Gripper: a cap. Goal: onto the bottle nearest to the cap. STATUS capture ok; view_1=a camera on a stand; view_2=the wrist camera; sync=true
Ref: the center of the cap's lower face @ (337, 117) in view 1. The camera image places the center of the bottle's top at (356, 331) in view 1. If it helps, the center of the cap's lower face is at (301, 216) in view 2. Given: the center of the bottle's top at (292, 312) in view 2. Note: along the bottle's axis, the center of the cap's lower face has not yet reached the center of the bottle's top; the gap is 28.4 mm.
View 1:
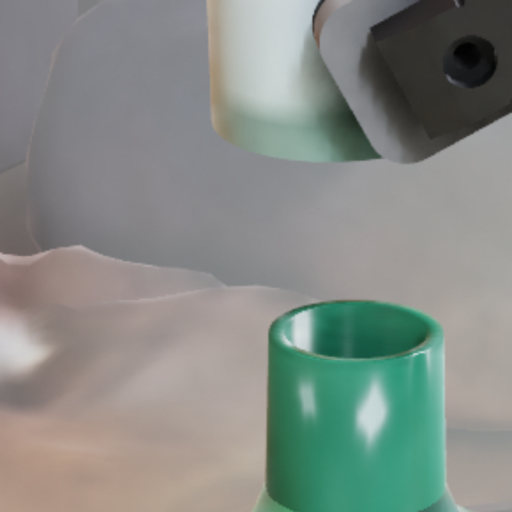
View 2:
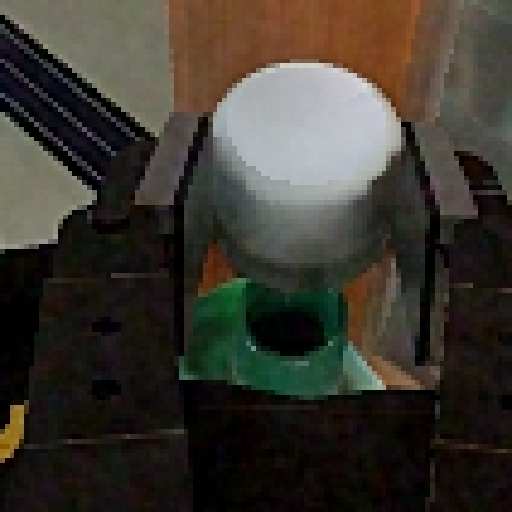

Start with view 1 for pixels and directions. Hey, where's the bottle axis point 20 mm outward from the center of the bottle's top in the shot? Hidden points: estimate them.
(356, 181)
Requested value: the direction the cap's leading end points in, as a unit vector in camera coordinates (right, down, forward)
[0.02, 0.91, 0.41]
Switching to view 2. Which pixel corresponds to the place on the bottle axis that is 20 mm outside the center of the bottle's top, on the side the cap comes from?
(297, 254)
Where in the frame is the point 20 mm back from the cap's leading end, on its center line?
(306, 138)
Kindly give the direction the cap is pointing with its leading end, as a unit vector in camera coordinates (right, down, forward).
[-0.03, 0.69, 0.72]
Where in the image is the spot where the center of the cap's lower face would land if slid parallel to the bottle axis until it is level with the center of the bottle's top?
(294, 302)
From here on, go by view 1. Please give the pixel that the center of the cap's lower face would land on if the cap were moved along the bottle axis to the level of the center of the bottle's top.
(337, 331)
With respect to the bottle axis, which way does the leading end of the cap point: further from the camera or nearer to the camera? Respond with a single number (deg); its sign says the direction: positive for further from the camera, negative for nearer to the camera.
1.2
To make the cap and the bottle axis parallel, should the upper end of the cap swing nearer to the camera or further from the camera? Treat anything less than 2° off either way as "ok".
ok
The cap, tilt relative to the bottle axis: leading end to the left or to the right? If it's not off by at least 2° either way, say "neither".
neither
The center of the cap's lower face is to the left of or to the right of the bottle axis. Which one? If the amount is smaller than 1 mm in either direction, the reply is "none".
left
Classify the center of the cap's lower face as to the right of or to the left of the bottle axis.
left
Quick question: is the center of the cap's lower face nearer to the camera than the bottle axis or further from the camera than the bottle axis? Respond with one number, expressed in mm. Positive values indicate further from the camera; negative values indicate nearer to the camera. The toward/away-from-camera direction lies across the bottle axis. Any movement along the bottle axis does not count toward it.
0.0
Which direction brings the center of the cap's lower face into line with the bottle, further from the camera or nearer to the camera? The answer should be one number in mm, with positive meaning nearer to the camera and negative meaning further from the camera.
0.0
